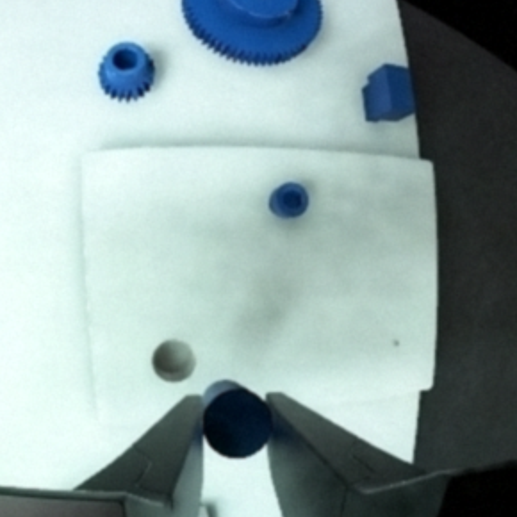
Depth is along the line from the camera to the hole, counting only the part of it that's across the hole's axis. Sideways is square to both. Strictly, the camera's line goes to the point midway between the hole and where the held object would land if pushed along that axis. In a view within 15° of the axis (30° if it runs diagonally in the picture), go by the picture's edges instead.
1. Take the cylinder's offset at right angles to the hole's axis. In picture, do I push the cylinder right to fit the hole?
No
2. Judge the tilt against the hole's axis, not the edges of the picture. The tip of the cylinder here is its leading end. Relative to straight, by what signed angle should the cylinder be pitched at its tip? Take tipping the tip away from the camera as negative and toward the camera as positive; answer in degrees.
+15°
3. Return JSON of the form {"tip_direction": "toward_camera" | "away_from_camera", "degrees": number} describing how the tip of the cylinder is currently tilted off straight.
{"tip_direction": "away_from_camera", "degrees": 15}
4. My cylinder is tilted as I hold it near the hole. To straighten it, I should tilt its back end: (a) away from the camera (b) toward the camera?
a
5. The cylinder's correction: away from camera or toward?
Toward the camera.
